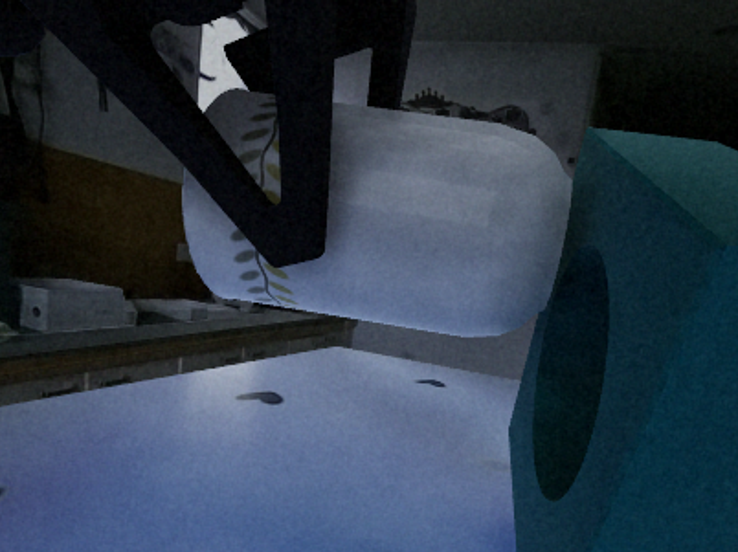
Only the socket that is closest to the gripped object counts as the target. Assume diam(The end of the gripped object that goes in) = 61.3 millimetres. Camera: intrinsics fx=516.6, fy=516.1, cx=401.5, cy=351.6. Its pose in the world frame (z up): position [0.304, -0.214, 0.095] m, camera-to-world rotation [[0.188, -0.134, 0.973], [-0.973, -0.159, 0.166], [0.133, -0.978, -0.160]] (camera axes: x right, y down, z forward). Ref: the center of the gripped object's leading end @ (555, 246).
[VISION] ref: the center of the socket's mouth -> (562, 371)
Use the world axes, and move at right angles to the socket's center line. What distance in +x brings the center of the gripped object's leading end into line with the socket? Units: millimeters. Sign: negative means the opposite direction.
-25.0
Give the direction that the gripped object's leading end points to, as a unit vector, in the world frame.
[0.02, -1.00, -0.02]
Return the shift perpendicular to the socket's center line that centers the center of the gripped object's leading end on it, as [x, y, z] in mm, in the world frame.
[-25.0, -2.6, -32.3]
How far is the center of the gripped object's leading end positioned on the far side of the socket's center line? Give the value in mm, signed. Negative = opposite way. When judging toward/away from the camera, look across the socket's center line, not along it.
24.1
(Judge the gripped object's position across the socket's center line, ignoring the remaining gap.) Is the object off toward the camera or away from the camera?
away from the camera
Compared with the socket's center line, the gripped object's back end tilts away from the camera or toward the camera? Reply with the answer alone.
Away
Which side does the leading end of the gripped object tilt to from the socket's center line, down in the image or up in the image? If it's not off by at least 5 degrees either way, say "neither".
neither
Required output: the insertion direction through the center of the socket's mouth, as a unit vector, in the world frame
[0.10, -0.99, 0.00]
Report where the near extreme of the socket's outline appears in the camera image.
(600, 398)
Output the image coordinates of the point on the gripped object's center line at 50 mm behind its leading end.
(388, 221)
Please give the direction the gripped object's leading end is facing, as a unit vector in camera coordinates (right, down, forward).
[0.97, 0.18, -0.14]
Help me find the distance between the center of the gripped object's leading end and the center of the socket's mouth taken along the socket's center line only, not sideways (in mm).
2.6 mm
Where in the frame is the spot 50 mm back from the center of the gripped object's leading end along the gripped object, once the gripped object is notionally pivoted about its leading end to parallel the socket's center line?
(385, 224)
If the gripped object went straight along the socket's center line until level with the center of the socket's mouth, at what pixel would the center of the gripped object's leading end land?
(564, 247)
